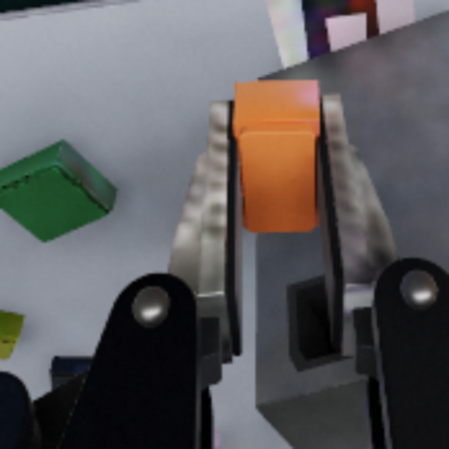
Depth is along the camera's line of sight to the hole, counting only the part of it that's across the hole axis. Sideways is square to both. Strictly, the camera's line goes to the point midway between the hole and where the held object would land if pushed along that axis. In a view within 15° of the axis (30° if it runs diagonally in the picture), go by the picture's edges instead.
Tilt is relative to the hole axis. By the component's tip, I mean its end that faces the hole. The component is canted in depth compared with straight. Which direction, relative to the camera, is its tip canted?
Away from the camera

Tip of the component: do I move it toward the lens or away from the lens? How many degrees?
Toward the lens, 14°

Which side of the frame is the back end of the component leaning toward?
Right

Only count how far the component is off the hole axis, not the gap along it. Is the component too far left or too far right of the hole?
right

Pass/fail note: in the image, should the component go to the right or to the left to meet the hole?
To the left

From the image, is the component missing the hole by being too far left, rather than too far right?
No
